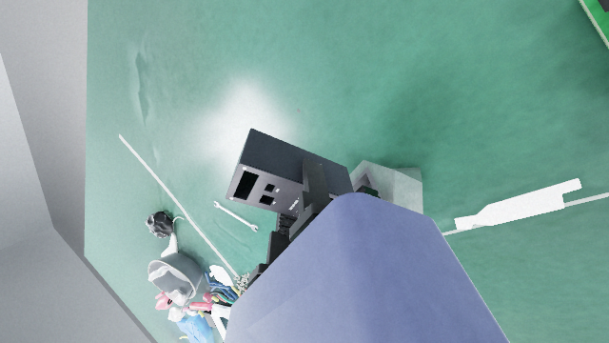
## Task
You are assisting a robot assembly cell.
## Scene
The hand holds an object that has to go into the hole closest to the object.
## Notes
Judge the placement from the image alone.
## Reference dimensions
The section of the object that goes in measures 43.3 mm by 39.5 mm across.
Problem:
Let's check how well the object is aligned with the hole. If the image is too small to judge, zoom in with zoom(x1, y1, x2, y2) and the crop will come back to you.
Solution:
zoom(210, 120, 420, 330)
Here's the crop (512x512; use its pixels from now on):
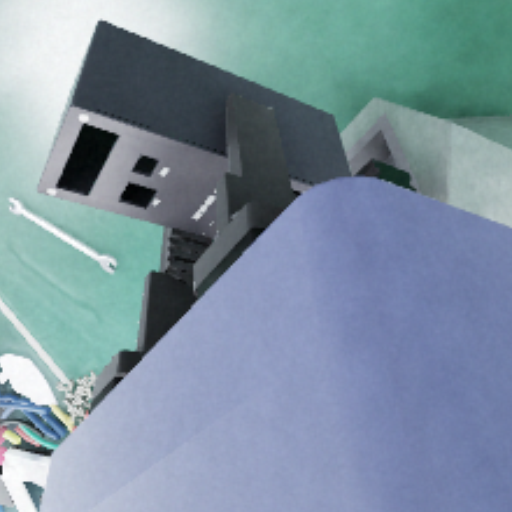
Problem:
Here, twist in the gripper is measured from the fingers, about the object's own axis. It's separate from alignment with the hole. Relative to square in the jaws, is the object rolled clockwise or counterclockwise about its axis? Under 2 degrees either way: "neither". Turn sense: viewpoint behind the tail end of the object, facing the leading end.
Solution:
neither
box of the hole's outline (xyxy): [322, 129, 418, 276]
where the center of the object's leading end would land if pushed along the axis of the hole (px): (366, 204)
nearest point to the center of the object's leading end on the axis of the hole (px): (313, 183)
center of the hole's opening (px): (363, 201)
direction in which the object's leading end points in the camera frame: [0.88, 0.32, 0.35]
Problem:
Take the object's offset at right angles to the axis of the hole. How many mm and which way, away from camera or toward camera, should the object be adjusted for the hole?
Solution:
2.4 mm away from the camera.
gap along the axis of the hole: 24.7 mm
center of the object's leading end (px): (316, 187)
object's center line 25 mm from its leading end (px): (261, 168)
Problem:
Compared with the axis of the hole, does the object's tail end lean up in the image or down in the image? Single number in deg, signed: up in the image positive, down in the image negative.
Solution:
0
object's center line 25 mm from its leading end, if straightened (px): (261, 168)
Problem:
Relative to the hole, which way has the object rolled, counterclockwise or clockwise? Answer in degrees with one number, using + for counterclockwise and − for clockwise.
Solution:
-1
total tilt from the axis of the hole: 0 degrees
